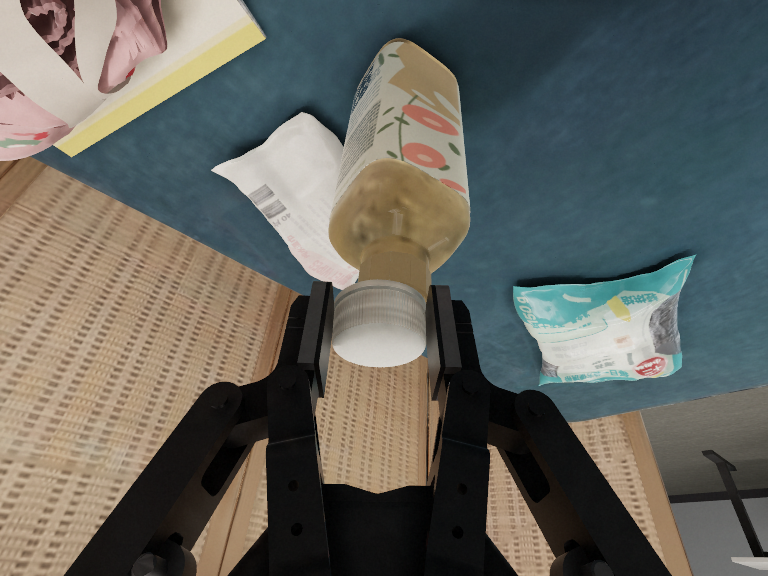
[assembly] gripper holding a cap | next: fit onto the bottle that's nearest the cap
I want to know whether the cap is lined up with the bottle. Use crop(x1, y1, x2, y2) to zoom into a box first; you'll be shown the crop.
crop(270, 220, 460, 410)
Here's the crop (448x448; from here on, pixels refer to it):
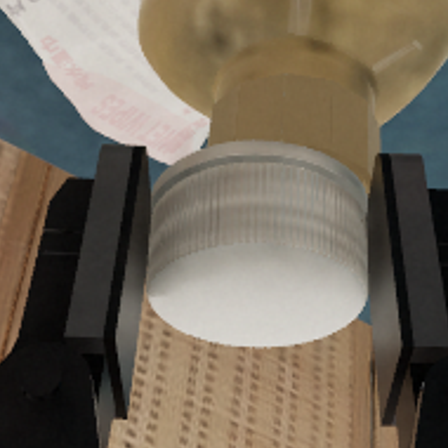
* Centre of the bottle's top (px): [289, 198]
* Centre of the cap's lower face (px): [258, 206]
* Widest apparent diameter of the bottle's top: 179 px
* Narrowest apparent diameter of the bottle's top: 102 px
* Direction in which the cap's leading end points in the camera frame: [0.01, -0.80, 0.60]
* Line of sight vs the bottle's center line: 56 degrees
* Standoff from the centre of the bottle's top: 3.7 mm
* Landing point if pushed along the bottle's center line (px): [260, 189]
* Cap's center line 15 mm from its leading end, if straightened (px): [252, 281]
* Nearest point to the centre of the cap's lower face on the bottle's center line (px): [288, 215]
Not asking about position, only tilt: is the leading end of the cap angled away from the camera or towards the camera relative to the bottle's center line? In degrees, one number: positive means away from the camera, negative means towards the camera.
0
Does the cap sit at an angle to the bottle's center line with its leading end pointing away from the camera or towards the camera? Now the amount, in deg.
0 degrees
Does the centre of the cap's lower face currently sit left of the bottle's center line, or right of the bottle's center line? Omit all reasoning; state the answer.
Left
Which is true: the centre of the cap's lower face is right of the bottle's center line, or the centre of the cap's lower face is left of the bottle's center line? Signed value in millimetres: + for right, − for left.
-5.3
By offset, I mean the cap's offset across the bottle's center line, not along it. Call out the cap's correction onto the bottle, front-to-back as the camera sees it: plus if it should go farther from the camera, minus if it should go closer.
+2.2 mm
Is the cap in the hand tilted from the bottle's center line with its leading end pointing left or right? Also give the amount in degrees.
Left, 3 degrees
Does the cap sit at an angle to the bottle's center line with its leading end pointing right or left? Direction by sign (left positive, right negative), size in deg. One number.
3
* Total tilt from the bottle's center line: 3 degrees
